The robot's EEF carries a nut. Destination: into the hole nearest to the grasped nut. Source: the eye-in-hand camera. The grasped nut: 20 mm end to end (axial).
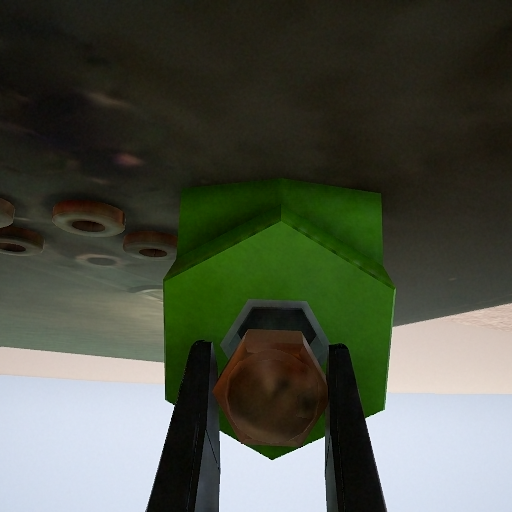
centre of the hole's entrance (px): (276, 347)
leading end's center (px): (273, 374)
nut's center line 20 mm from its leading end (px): (271, 405)
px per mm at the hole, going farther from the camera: 4.2
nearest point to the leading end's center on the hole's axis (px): (275, 396)
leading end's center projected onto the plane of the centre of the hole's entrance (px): (274, 328)
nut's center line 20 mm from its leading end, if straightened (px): (271, 433)

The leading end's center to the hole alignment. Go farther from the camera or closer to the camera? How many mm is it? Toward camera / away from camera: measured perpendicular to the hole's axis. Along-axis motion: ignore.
farther, 4 mm

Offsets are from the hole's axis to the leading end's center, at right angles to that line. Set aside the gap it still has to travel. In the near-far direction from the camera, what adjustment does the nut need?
Move it farther from the camera.

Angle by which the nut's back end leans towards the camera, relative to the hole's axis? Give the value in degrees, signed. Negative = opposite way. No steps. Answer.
13

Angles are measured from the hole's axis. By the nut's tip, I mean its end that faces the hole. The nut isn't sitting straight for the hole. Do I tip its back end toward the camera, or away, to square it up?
Away
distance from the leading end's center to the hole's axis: 5 mm
